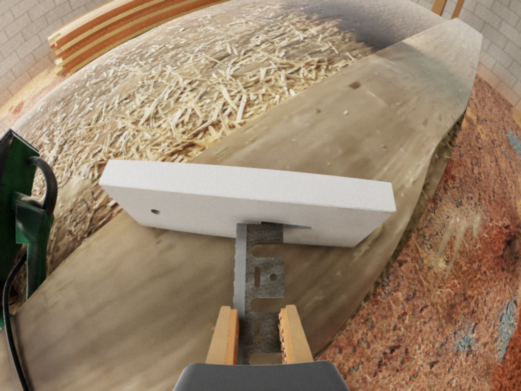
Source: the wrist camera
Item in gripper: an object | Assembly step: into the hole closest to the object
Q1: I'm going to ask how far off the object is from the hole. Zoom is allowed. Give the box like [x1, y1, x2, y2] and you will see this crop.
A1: [80, 140, 320, 380]
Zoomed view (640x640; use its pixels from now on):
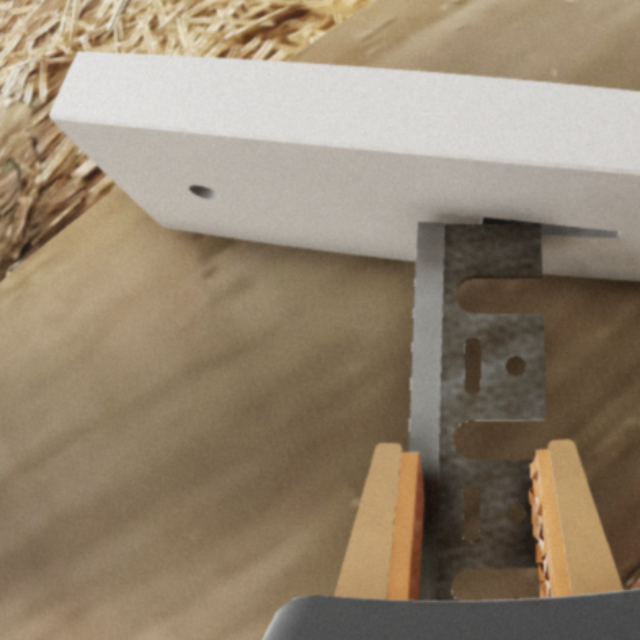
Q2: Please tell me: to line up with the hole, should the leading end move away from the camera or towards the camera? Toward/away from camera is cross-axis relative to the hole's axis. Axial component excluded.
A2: away
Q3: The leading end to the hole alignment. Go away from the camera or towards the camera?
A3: away
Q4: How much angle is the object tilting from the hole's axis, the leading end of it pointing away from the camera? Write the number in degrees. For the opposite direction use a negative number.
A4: 0
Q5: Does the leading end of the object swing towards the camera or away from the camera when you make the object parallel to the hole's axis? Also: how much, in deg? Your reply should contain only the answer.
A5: 0°
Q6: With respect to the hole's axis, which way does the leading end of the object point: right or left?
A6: left
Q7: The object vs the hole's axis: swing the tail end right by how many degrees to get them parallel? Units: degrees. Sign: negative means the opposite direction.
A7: -5
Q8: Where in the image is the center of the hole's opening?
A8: (550, 230)
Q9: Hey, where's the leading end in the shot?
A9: (478, 225)
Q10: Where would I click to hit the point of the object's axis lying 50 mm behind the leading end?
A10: (476, 482)
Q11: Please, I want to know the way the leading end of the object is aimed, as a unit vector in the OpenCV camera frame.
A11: [0.01, -0.88, 0.48]
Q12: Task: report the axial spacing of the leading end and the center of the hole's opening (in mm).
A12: 2.6 mm
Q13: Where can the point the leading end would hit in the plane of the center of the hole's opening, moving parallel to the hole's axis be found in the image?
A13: (480, 213)
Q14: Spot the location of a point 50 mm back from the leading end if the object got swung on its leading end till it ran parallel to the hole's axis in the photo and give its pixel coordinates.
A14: (450, 480)
